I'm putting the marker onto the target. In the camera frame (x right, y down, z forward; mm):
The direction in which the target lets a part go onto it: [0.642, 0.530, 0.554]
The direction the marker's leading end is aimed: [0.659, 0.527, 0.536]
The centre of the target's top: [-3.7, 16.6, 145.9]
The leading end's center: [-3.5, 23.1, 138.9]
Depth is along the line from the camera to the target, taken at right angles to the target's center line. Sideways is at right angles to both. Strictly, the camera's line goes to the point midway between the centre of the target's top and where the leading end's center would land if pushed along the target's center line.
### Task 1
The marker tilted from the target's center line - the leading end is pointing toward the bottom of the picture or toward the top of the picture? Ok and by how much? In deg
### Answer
1° up

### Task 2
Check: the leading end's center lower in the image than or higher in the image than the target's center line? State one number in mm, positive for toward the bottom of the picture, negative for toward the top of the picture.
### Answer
6.1

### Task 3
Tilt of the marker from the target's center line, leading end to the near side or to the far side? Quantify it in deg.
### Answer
1° to the near side

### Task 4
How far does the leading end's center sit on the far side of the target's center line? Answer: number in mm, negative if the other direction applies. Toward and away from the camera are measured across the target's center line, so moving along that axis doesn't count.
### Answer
-7.4
